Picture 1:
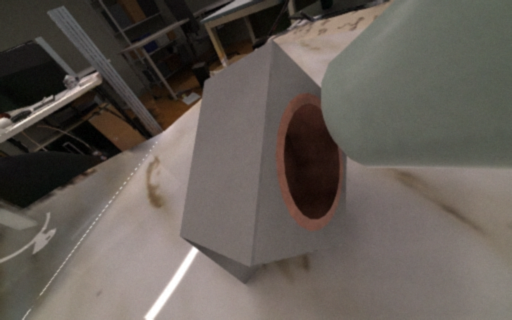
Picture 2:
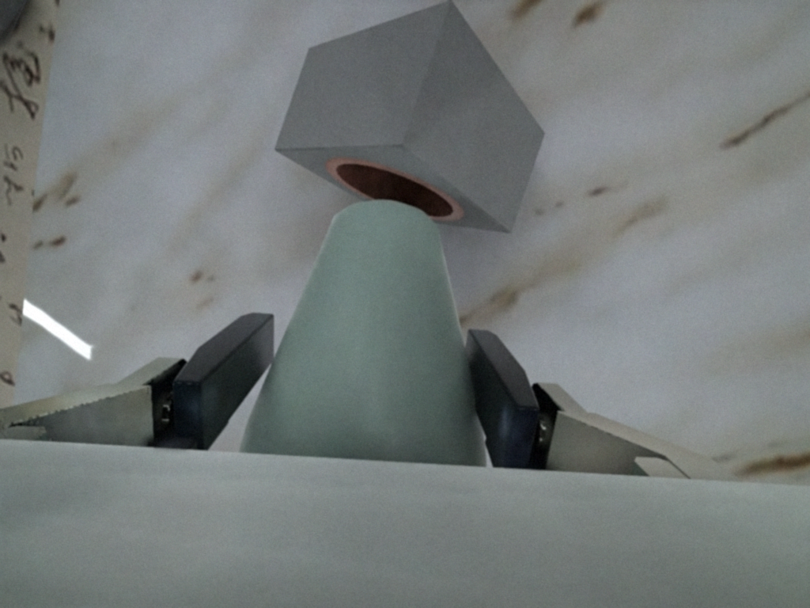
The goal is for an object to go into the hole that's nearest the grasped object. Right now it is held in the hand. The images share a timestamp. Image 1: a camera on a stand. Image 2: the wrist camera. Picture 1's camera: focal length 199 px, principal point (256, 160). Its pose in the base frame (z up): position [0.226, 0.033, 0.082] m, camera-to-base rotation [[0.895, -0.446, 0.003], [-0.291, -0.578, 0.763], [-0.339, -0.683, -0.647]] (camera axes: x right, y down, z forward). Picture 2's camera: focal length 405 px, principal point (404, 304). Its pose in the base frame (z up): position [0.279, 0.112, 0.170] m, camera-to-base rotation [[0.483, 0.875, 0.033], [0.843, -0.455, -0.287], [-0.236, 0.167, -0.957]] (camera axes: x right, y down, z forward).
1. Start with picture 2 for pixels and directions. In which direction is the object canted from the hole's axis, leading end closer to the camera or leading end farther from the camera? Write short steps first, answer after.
If it were straight, the object would be seen about 78° from end-on
It's seen about 70° from end-on
Its back end leans 78 - 70 = 8° closer to the camera, so its leading end points farther from the camera
Answer: Farther
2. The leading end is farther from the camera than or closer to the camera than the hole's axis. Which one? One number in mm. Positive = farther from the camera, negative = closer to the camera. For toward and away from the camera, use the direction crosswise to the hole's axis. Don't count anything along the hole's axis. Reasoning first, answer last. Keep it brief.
Picture 2: leading end at (388, 205), hole at (394, 192)
Picture 1: leading end at (327, 124), hole at (317, 160)
Let g be the gap along the axis, d the offset away from picture 2's camera, and s the offset to the right in picture 2
s ≈ -0.7 mm
In picture 2 it looks 4.5 mm out along the axis: 0.97 g + 0.25 d = 4.5
In picture 1 it looks -12.0 mm across the axis (down is positive): 0.88 d - 0.47 s = -12.0
Solving: g = 8.3 mm, d = -14.0 mm
Answer: -14.0
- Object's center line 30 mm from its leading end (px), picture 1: (445, 77)
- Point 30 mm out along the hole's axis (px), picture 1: (416, 155)
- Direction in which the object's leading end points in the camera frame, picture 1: [-0.77, 0.29, 0.56]
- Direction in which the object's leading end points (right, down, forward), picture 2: [0.09, -0.99, 0.12]
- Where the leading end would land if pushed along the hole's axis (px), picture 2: (396, 181)
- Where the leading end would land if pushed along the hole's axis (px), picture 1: (305, 128)
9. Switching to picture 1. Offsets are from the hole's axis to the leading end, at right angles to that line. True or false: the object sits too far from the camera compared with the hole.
False
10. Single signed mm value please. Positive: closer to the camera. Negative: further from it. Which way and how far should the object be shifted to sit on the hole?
-6.2
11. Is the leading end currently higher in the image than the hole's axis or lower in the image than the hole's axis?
Higher
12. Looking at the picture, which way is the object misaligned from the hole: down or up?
Up
